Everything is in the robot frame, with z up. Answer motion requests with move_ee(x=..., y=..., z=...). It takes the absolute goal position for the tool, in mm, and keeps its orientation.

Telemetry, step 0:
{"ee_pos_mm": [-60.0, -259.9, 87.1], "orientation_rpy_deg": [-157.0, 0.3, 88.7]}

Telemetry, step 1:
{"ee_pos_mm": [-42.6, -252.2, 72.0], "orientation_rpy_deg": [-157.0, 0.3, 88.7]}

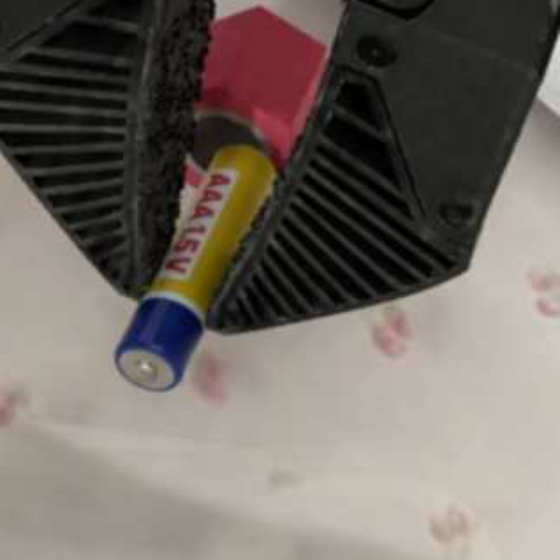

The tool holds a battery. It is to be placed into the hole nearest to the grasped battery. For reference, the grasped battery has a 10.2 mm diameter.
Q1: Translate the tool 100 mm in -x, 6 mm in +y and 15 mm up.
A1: move_ee(x=-142.6, y=-246.2, z=87.0)
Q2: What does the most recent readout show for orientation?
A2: [-157.0, 0.3, 88.7]
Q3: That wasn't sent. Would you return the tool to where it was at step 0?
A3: move_ee(x=-60.0, y=-259.9, z=87.1)
